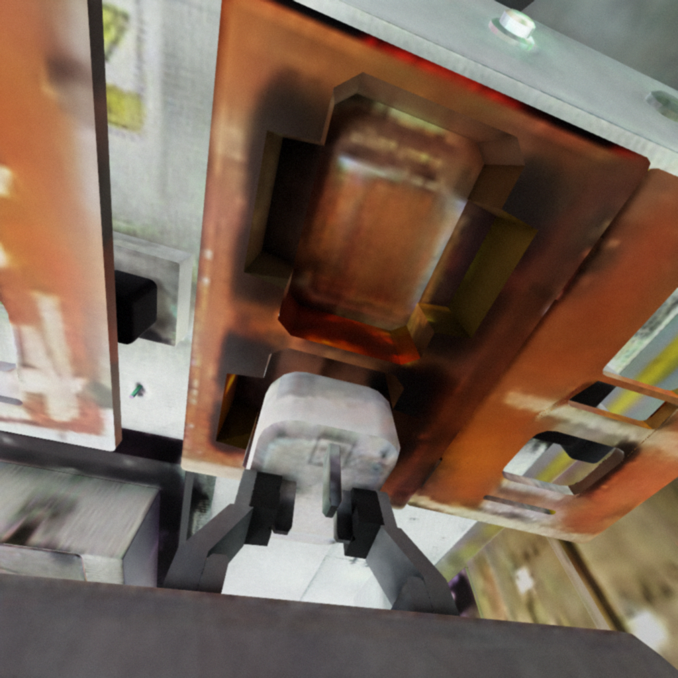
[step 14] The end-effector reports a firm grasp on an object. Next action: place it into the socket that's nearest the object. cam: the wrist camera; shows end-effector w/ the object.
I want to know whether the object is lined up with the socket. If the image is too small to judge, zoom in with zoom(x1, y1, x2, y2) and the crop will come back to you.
zoom(190, 260, 520, 590)
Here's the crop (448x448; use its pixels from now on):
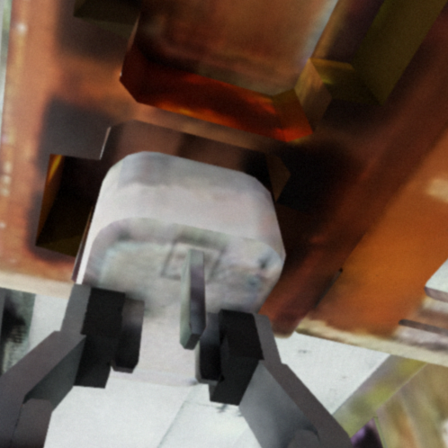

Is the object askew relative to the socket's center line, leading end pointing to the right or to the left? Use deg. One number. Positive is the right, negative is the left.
-1

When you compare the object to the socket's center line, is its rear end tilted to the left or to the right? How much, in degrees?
right, 1°

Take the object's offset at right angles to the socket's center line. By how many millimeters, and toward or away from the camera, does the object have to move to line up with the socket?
3.4 mm toward the camera.

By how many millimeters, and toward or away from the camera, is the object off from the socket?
3.4 mm away from the camera.
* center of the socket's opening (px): (171, 231)
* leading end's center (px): (169, 240)
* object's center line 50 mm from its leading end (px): (161, 392)
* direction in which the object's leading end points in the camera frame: [-0.02, -0.50, 0.86]
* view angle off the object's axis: 48°
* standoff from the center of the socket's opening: 0.12 cm
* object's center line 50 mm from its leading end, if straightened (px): (157, 392)
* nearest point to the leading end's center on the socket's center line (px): (170, 233)
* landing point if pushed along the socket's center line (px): (169, 237)
